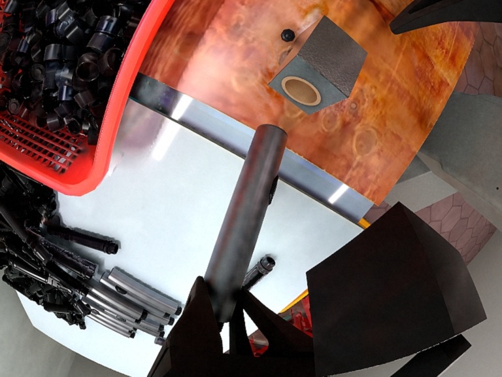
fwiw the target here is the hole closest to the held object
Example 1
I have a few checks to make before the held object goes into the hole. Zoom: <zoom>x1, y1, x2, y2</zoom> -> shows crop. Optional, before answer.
<zoom>100, 0, 370, 270</zoom>
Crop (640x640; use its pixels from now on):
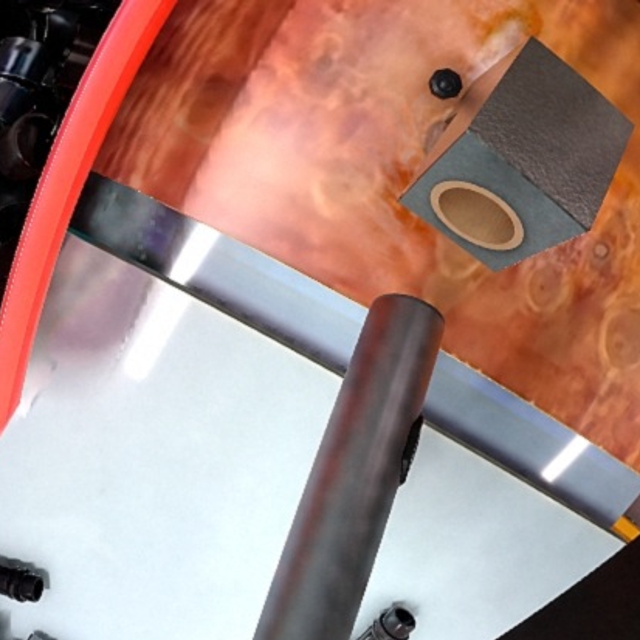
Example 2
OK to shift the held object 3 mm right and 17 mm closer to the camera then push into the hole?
No. Swing the held object's rear end 10° left and 12° farther from the camera, pivoting on its leading end. Then make that move, and slide it straight in.
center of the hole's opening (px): (476, 216)
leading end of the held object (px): (408, 316)
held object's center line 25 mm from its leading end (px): (386, 381)
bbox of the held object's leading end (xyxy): [371, 292, 445, 338]
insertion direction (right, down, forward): [0.50, -0.86, 0.08]
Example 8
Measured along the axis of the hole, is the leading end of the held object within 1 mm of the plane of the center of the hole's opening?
no
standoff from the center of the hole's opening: 37 mm
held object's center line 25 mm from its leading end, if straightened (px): (371, 380)
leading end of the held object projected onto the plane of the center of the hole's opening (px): (456, 234)
